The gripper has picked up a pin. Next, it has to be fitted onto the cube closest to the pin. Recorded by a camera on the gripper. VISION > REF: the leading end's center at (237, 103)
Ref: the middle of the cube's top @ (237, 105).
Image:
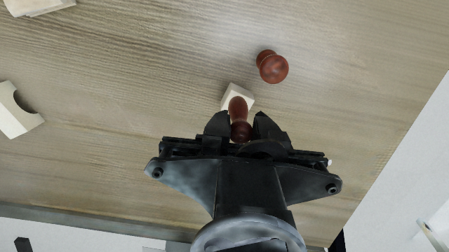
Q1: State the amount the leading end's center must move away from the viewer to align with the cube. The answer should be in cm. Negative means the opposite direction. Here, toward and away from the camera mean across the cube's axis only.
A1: 1.36
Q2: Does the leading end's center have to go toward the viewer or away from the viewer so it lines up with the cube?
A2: Away
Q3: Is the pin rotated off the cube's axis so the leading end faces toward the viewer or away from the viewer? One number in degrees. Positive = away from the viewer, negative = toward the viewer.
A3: 2.6
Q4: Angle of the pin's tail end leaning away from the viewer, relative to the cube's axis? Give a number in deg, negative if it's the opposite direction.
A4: -2.6
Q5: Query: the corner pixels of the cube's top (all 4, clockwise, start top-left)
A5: (231, 89), (255, 100), (243, 121), (220, 111)
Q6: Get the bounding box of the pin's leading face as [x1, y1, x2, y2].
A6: [228, 95, 246, 111]
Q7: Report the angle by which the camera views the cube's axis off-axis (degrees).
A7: 22.4
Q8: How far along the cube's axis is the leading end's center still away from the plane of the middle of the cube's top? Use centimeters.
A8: Can't tell exactly at this size: roughly 2.10 to 4.70 cm. A closer look would settle it.
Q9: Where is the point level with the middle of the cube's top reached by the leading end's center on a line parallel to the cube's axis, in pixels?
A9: (236, 94)
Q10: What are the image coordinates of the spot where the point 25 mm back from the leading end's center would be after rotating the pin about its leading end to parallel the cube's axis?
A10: (238, 114)
